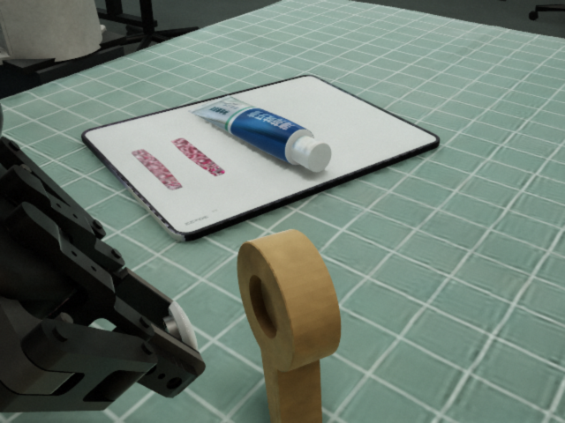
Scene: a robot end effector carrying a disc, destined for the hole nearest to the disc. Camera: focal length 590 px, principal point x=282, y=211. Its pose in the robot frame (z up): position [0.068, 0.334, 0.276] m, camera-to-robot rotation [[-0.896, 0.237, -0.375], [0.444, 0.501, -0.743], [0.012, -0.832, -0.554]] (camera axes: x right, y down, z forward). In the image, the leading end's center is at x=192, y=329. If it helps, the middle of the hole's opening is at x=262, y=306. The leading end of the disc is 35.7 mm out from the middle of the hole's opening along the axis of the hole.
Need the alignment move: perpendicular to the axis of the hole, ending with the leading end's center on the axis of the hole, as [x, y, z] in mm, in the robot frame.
[0.0, -2.7, -2.9]
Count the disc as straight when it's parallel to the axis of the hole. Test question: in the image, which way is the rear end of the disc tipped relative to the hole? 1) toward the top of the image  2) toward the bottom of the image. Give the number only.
2
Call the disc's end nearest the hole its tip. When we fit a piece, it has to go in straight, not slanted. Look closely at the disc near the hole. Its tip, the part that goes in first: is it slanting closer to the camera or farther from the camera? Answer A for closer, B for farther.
A
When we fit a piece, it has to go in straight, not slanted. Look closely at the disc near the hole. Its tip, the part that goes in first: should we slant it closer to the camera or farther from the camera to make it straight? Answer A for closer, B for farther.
B
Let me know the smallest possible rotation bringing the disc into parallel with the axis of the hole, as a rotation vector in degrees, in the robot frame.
[0, -6, 0]
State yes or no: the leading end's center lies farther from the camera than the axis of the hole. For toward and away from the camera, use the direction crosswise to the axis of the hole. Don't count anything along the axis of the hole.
No
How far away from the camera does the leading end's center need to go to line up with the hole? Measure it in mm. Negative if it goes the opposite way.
4.0
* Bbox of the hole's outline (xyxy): [249, 275, 276, 338]
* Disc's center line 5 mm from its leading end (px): x=182, y=333
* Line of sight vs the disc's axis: 84°
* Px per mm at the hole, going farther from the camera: 0.6
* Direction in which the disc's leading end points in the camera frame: [0.89, -0.32, 0.31]
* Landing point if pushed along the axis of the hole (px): x=264, y=305
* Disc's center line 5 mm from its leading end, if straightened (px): x=182, y=332
